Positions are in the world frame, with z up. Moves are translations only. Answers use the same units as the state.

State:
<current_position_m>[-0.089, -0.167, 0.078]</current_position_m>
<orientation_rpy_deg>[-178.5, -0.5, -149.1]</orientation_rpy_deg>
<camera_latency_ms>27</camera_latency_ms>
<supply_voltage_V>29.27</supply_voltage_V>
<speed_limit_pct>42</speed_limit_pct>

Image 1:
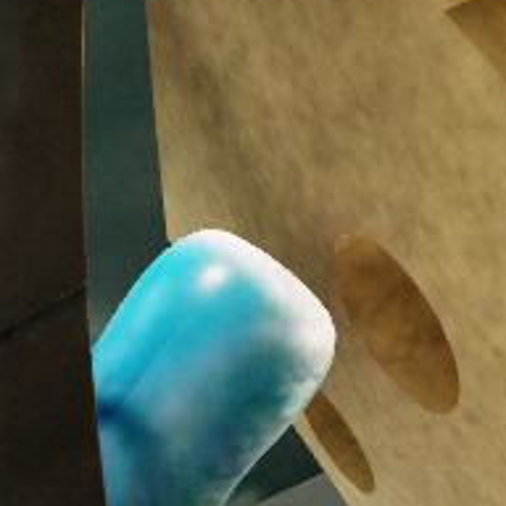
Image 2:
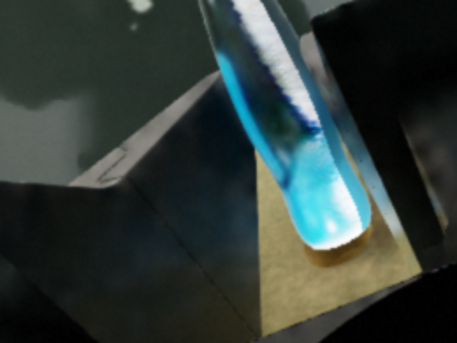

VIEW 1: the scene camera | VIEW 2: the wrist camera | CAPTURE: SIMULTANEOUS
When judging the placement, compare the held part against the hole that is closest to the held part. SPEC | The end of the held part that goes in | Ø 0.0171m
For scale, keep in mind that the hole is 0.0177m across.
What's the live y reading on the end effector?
-0.167
